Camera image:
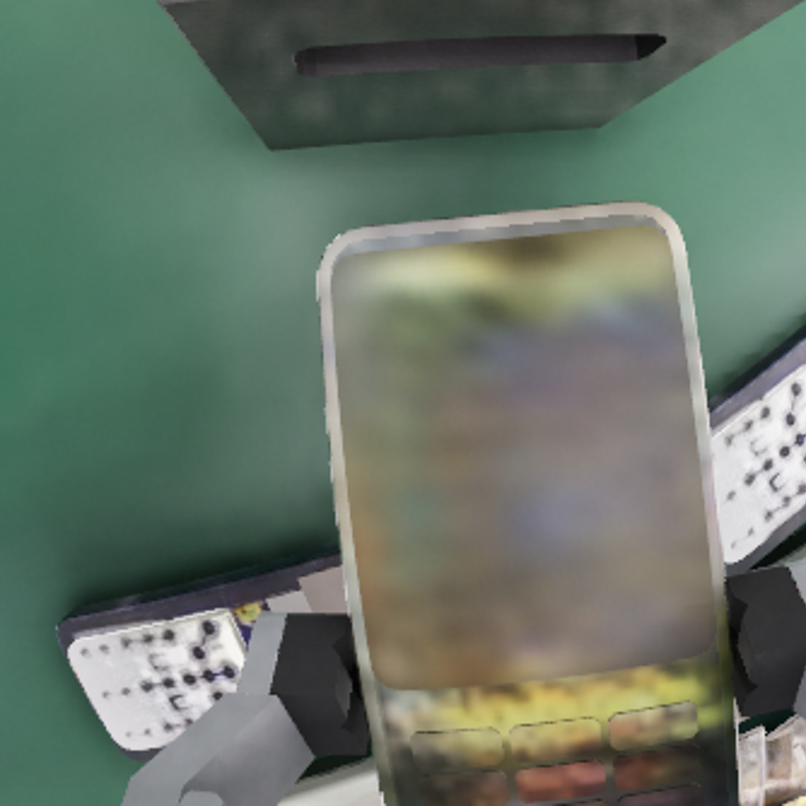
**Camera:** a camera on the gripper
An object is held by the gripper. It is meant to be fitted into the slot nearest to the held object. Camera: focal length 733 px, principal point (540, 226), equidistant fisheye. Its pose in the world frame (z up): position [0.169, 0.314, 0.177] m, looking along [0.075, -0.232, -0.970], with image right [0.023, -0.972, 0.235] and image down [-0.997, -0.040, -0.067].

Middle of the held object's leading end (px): (496, 217)

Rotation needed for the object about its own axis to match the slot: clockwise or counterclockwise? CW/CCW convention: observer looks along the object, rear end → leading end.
Clockwise

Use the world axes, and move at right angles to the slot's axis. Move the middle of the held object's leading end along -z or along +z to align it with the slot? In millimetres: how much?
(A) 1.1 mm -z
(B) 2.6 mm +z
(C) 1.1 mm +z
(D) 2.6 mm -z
B
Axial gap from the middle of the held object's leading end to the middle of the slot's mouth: 25.8 mm

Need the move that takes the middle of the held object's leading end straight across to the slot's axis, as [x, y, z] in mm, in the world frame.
[0.0, 0.1, 2.6]
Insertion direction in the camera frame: [-0.10, -0.99, 0.04]

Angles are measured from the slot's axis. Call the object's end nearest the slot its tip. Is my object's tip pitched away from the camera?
Yes.

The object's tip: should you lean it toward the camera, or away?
toward
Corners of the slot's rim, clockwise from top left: (288, 49), (676, 34), (640, 61), (298, 78)

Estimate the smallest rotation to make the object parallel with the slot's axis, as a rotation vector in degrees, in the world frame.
[1, -11, 2]
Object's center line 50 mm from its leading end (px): (531, 542)

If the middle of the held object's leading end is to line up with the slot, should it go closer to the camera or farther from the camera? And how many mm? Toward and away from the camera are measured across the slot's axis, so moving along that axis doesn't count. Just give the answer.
Closer, 2.5 mm

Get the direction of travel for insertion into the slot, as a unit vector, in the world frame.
[0.99, 0.13, 0.00]

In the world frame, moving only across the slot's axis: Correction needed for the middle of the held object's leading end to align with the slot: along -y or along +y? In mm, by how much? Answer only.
+y, 0.1 mm
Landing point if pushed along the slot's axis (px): (481, 57)
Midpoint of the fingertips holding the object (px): (540, 619)
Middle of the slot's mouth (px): (483, 52)
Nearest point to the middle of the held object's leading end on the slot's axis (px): (498, 216)
